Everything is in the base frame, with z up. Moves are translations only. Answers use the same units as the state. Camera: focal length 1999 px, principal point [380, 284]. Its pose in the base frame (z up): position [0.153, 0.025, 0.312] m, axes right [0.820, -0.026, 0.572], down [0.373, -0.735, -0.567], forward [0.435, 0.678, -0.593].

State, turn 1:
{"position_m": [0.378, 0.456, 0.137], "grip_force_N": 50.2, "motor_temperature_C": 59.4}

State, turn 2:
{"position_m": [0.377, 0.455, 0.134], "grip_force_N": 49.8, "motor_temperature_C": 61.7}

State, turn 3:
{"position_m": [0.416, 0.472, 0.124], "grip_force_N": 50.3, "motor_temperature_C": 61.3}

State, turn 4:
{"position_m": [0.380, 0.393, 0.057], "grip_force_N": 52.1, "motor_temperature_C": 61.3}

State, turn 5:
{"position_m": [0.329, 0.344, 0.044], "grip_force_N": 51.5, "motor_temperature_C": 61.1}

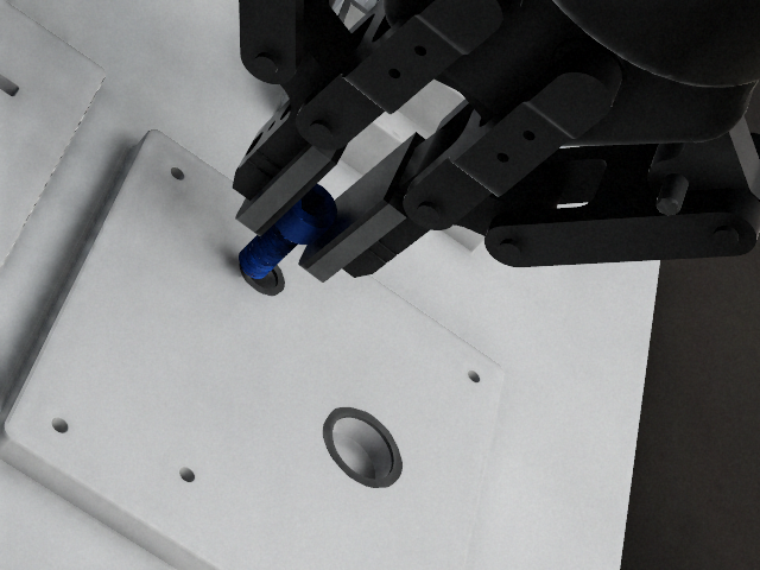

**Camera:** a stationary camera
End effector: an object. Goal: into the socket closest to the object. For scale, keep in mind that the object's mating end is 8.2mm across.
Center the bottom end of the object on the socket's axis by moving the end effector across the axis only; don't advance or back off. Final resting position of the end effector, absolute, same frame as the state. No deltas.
[0.334, 0.347, 0.044]
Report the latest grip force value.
51.5 N
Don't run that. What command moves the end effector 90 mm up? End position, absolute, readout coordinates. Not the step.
[0.329, 0.344, 0.134]
